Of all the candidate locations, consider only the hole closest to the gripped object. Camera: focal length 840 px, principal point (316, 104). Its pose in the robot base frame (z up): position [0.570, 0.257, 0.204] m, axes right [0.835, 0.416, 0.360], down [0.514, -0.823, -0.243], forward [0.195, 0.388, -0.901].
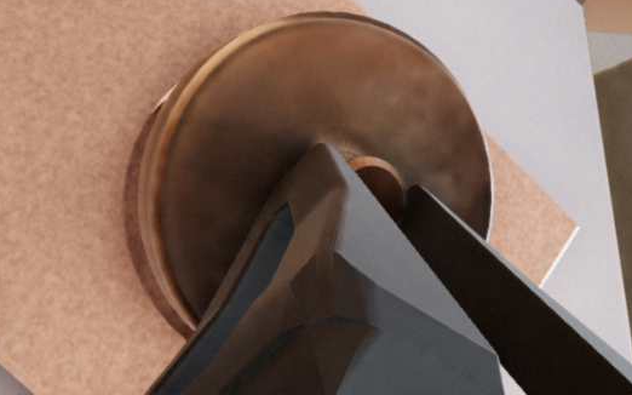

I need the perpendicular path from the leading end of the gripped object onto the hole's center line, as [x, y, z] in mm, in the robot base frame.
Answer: [0.2, -0.3, 0.0]
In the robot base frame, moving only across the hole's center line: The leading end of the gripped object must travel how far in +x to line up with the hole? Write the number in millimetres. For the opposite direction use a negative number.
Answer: 0.2
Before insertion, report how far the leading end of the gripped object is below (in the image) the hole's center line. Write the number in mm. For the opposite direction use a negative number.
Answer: -0.3
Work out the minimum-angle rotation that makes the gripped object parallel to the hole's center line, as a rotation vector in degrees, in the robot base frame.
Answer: [-9, -6, 0]
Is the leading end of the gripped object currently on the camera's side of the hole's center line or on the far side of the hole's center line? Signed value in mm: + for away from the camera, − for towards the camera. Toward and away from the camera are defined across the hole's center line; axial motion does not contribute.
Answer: 0.1
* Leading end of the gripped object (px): (311, 193)
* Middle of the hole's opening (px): (287, 204)
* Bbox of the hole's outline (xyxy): [123, 48, 431, 374]
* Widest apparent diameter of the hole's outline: 328 px
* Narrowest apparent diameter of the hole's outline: 306 px
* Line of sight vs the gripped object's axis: 22°
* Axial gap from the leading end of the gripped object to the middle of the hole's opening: 14.1 mm
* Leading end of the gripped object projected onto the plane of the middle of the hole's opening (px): (287, 202)
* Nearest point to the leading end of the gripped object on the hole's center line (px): (311, 194)
